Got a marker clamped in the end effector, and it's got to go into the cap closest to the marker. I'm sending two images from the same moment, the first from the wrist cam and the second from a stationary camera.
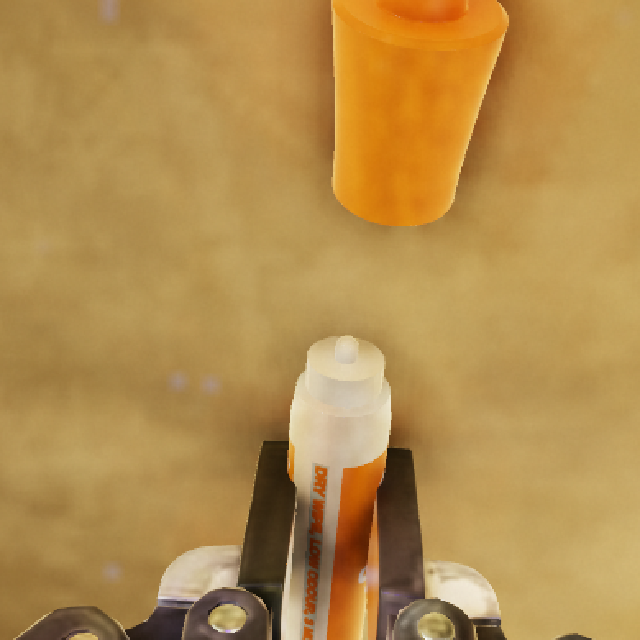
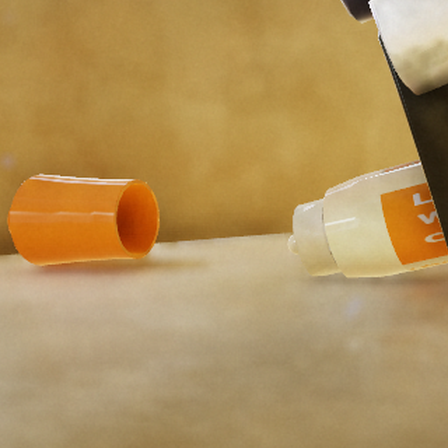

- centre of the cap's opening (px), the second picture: [138, 219]

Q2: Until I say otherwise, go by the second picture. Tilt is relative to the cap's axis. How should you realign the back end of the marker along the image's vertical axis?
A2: Tilt it down

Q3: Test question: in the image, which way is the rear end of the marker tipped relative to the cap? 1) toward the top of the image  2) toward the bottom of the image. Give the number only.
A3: 1

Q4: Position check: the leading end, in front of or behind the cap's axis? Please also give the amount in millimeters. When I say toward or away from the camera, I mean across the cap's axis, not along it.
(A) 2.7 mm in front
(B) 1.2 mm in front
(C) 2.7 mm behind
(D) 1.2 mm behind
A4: A
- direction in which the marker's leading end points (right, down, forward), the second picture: [-0.90, 0.25, 0.37]

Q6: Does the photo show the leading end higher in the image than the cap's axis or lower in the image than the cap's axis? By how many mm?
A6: lower, 4.9 mm
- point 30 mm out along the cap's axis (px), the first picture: [368, 348]
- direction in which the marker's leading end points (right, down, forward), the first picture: [0.08, -0.85, -0.52]
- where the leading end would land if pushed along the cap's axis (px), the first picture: [369, 165]
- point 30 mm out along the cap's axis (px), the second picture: [279, 218]
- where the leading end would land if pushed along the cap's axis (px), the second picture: [129, 244]
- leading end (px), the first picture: [347, 337]
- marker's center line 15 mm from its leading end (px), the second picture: [369, 226]
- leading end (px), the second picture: [288, 245]
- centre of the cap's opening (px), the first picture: [393, 188]
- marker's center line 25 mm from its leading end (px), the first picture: [336, 455]

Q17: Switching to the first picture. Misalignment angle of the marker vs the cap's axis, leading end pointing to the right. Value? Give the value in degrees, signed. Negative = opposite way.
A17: -2

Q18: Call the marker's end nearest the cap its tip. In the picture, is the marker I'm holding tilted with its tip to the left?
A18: Yes
